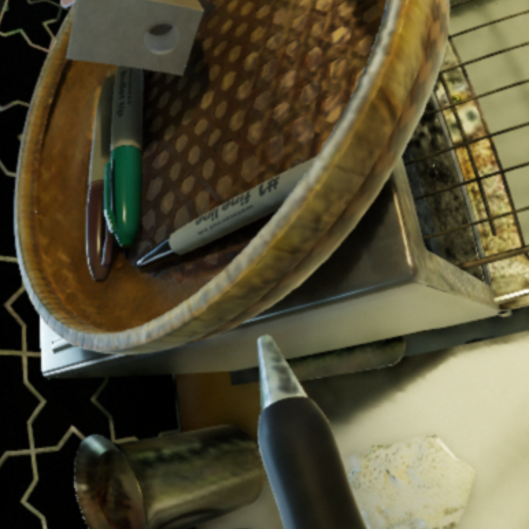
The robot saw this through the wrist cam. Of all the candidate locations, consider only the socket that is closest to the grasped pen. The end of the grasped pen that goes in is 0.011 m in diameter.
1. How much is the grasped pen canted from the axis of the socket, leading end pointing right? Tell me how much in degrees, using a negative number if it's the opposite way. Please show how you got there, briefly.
Leading end at [264, 340]
30 mm back along its center line: [317, 504]
If it were straight, that would be at [318, 508]
The difference has a component of 1.3 px left
At about 7.23 px/mm, that's 1.3 / 7.23 = 0.2 mm
Its rear end leans asin(0.2 / 30) = 0° that way
So: 0
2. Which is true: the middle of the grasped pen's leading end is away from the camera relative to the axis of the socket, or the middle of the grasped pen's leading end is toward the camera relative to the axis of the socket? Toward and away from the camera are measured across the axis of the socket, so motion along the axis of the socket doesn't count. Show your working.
Leading end at [264, 340], socket at [161, 38]
Gap along the axis ≈ 158.3 mm
Pushed straight in, it lands at [178, 45]
Its miss has a component of 11.4 px away from the camera
Scale that way ≈ 2.03 px/mm
Offset = 11.4 / 2.03 = 5.6 mm
So: away
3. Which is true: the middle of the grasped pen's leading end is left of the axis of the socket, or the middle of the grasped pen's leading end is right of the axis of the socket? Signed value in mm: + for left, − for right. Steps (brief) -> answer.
Leading end at [264, 340], socket at [161, 38]
Gap along the axis ≈ 158.3 mm
Pushed straight in, it lands at [178, 45]
Its miss has a component of 14.4 px right
Scale that way ≈ 2.27 px/mm
Offset = 14.4 / 2.27 = 6.3 mm
So: -6.3
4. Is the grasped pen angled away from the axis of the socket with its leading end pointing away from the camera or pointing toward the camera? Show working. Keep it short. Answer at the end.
If it were straight, the grasped pen would be seen about 58° from end-on
It's seen about 51° from end-on
Its rear end leans 58 - 51 = 7° toward the camera, so its leading end points away from the camera
So: away
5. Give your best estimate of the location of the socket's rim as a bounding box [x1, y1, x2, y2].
[144, 21, 179, 54]
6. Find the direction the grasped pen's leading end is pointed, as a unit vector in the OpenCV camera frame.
[-0.26, -0.69, 0.68]
